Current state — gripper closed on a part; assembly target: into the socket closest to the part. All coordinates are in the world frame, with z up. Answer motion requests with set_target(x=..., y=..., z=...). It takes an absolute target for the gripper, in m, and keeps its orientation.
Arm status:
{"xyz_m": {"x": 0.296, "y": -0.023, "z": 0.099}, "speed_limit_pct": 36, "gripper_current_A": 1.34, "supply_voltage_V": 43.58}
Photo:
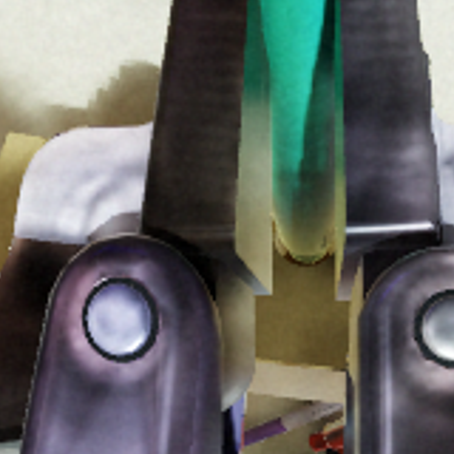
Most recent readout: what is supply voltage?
43.58 V
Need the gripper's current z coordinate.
0.099 m
